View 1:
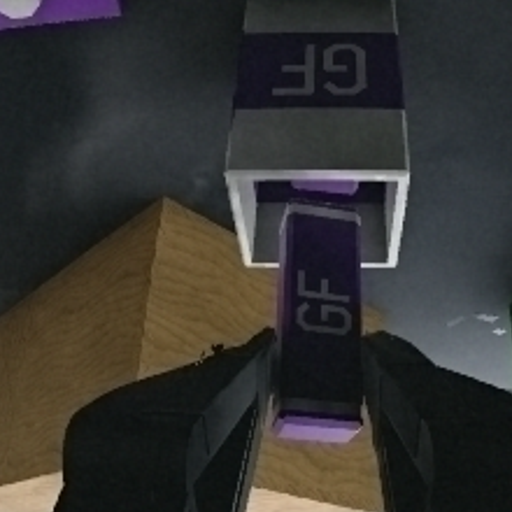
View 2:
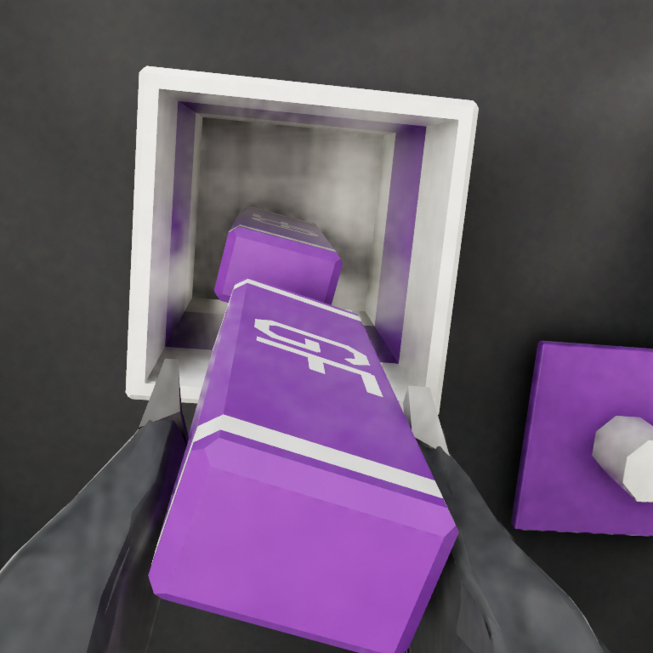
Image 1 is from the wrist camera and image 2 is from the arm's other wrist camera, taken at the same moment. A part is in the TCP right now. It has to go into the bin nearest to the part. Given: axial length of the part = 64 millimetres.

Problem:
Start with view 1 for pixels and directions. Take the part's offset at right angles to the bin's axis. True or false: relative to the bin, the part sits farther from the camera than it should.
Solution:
False
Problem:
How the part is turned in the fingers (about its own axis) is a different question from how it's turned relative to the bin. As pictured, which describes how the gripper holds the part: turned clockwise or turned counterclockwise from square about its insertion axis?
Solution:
It's held turned clockwise from square.
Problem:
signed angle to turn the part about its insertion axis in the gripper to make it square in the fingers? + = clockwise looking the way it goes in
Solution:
-14°
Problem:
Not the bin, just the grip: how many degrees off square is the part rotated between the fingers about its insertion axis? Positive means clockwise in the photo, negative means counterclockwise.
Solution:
14°
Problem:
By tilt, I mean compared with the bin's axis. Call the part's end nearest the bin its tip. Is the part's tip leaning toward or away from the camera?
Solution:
It's leaning away from the camera.
